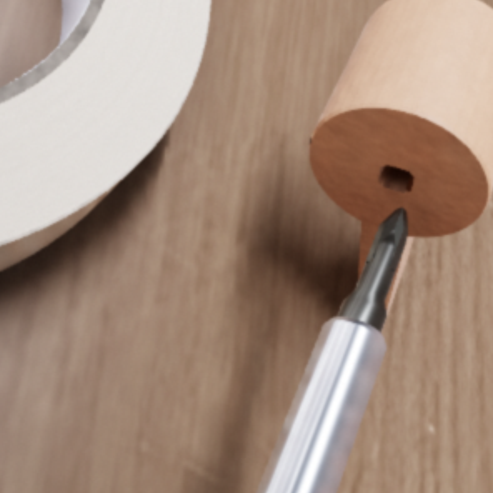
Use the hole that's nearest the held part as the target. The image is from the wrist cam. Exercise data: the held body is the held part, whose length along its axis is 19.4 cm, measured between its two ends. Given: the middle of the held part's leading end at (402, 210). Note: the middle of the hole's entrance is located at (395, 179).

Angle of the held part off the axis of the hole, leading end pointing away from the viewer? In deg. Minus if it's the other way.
-4
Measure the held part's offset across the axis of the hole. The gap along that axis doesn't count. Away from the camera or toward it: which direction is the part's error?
Toward the camera.
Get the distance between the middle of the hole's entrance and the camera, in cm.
9.7 cm
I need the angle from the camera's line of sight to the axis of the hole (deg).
51
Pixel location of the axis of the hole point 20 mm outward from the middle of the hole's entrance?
(352, 291)
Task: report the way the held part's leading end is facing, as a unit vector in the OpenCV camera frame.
[0.35, -0.84, 0.41]
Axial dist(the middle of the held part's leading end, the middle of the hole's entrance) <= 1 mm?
No
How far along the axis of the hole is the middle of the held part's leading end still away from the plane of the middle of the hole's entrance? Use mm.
7.1 mm
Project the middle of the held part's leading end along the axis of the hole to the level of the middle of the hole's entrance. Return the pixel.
(416, 171)
